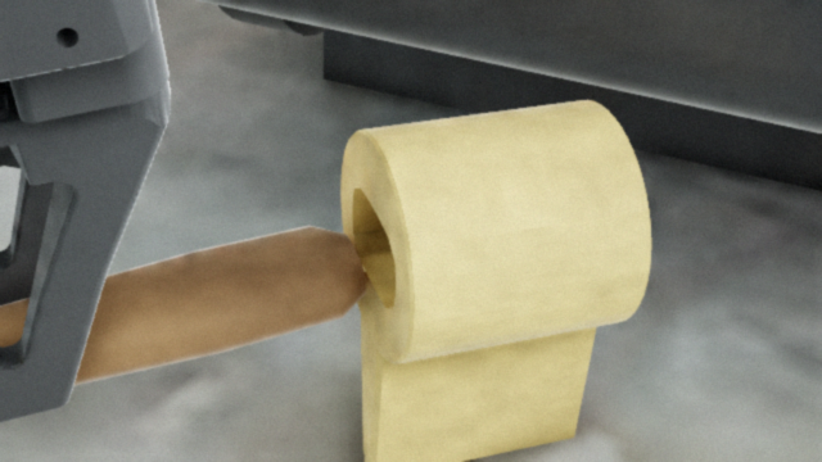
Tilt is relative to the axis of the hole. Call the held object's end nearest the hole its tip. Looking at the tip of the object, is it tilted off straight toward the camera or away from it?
Toward
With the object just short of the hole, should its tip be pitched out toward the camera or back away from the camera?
Back away from the camera
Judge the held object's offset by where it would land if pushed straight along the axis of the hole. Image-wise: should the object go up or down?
Up
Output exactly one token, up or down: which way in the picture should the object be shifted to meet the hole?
up
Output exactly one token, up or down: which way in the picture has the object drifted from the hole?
down
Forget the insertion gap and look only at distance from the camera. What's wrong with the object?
Too far from the camera.
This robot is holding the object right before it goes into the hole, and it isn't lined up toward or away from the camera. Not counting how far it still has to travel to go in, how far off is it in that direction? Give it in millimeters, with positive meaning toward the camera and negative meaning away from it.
-12 mm
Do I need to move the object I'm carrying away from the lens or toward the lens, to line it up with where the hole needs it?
I need to move it toward the lens.
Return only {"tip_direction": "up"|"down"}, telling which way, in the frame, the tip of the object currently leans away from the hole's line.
{"tip_direction": "up"}
